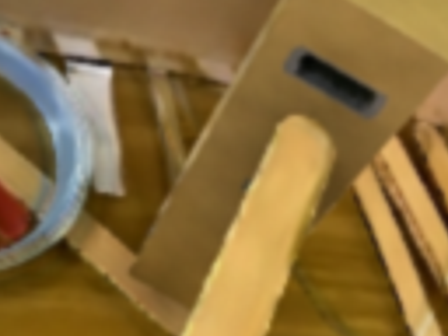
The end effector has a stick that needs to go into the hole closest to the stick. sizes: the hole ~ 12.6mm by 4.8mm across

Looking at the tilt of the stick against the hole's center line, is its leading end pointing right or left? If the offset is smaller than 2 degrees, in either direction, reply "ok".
ok
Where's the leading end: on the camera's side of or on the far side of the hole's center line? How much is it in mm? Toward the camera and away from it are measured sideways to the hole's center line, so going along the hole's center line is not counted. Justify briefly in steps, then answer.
Leading end at (315, 123), hole at (335, 83)
Gap along the axis ≈ 5.4 mm
Pushed straight in, it lands at (324, 102)
Its miss has a component of 22.0 px away from the camera
Scale that way ≈ 5.03 px/mm
Offset = 22.0 / 5.03 = 4.4 mm
=> Far side, 4.4 mm
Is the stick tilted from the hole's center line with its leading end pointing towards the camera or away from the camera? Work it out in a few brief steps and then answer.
Leading end at (315, 123)
30 mm back along its center line: (246, 282)
If it were straight, that would be at (253, 270)
The difference has a component of 15.2 px away from the camera
At about 4.73 px/mm, that's 15.2 / 4.73 = 3.2 mm
Its back end leans asin(3.2 / 30) = 6° that way, so its leading end points towards the camera
=> Towards
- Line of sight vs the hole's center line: 39 degrees
